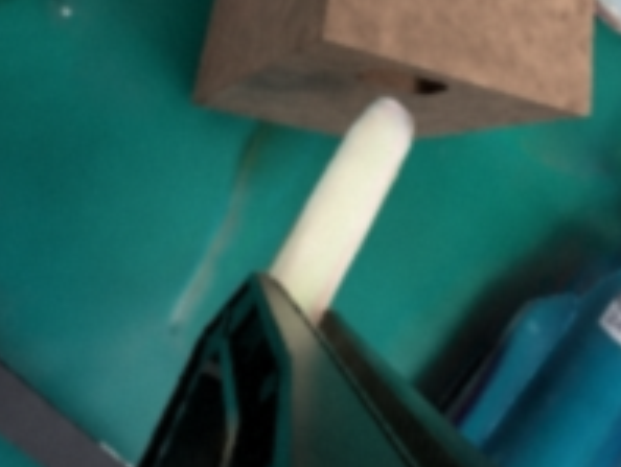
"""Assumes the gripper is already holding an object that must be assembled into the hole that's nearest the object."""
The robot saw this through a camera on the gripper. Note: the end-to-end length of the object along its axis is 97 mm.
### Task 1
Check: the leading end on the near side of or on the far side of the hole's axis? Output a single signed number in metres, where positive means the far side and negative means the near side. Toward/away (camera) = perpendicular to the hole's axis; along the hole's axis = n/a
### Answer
0.0002

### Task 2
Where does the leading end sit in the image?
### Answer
(397, 105)

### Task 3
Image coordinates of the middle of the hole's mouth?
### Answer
(402, 82)

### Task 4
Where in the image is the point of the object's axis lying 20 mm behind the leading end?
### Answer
(336, 213)

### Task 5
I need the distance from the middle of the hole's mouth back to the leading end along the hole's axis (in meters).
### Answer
0.0040

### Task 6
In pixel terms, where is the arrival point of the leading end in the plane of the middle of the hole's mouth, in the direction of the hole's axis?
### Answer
(400, 82)
